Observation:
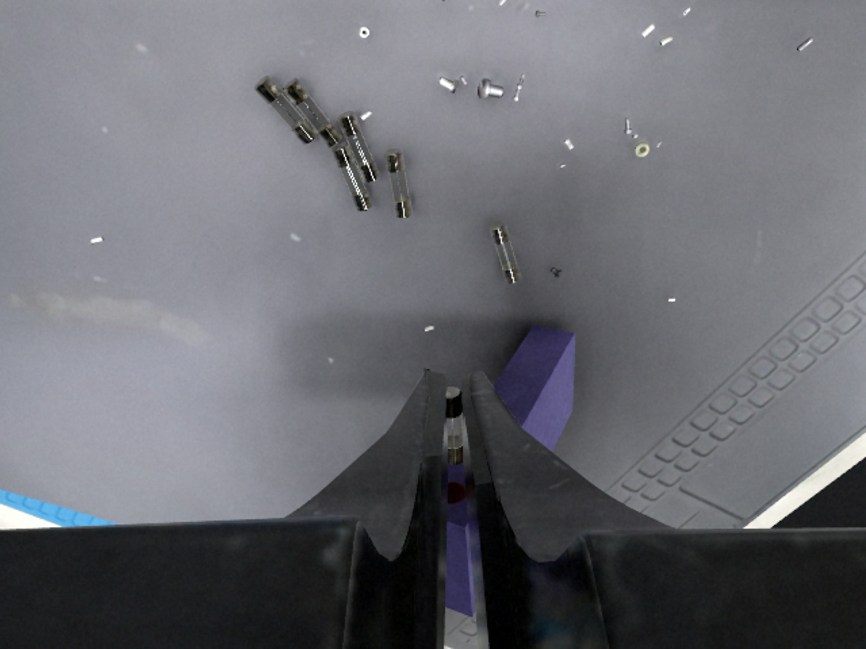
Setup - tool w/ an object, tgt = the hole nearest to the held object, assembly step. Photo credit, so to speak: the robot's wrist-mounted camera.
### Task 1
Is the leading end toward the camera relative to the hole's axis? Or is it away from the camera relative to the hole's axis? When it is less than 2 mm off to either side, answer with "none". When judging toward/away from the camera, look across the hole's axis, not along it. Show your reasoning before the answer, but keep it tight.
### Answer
Leading end at (455, 458), hole at (451, 492)
Gap along the axis ≈ 7.9 mm
Pushed straight in, it lands at (457, 483)
Its miss has a component of 9.3 px away from the camera
Scale that way ≈ 3.03 px/mm
Offset = 9.3 / 3.03 = 3.1 mm
=> away
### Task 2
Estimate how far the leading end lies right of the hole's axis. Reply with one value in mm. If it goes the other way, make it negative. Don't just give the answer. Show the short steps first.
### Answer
Leading end at (455, 458), hole at (451, 492)
Gap along the axis ≈ 7.9 mm
Pushed straight in, it lands at (457, 483)
Its miss has a component of 6.6 px right
Scale that way ≈ 4.17 px/mm
Offset = 6.6 / 4.17 = 1.6 mm
=> +1.6
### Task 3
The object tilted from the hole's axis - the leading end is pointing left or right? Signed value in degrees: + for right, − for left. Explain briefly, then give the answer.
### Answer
Leading end at (455, 458)
10 mm back along its center line: (452, 425)
If it were straight, that would be at (452, 425)
The difference has a component of 0.1 px right
At about 4.39 px/mm, that's 0.1 / 4.39 = 0.0 mm
Its tail end leans asin(0.0 / 10) = 0° that way
=> 0
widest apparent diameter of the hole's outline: 28 px
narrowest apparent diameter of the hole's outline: 20 px
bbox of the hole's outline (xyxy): [437, 482, 465, 503]
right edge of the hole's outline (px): (465, 491)
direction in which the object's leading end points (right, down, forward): [0.08, 0.85, 0.51]
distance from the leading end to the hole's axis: 3.4 mm
